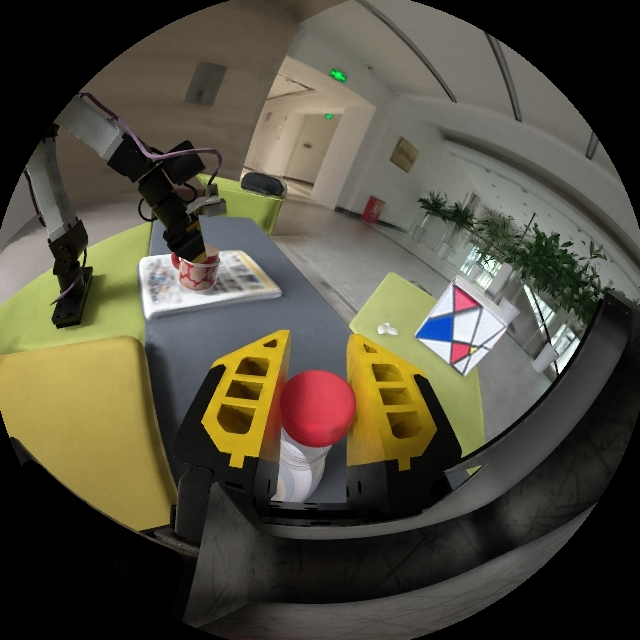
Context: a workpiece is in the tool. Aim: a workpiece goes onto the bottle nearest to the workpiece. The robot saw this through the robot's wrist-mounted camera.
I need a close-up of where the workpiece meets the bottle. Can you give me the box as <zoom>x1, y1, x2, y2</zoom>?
<zoom>260, 390, 380, 510</zoom>
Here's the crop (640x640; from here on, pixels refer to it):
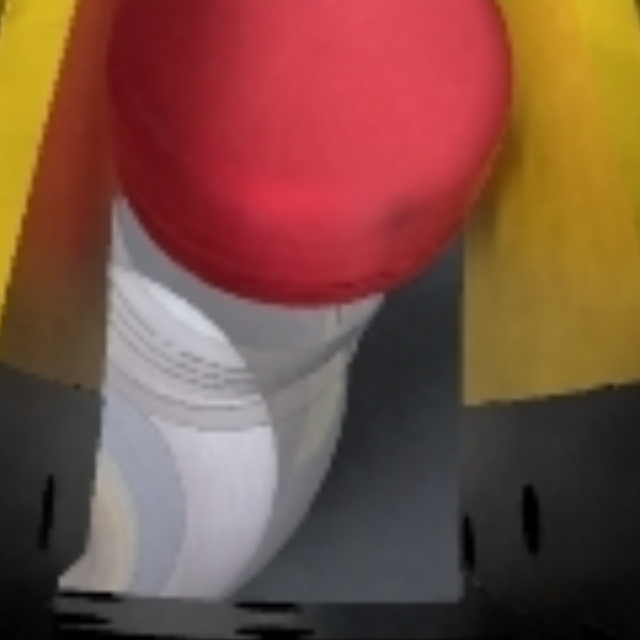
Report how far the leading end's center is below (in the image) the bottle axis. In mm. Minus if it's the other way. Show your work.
Leading end at x=299, y=143, bottle at x=251, y=226
Gap along the axis ≈ 13.0 mm
Pushed straight on, it lands at x=253, y=203
Its miss has a component of 23.5 px up in the image
Scale that way ≈ 9.49 px/mm
Offset = 23.5 / 9.49 = 2.5 mm
=> -2.5
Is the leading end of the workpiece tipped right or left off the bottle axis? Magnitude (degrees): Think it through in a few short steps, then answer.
Leading end at x=299, y=143
10 mm back along its center line: x=307, y=81
If it were straight, that would be at x=340, y=87
The difference has a component of 31.6 px left
At about 12.22 px/mm, that's 31.6 / 12.22 = 2.6 mm
Its top leans asin(2.6 / 10) = 15° that way, so its leading end points right
=> right, 15 degrees
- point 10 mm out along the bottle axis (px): x=286, y=182
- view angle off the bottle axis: 29 degrees
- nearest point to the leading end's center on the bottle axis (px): x=297, y=168
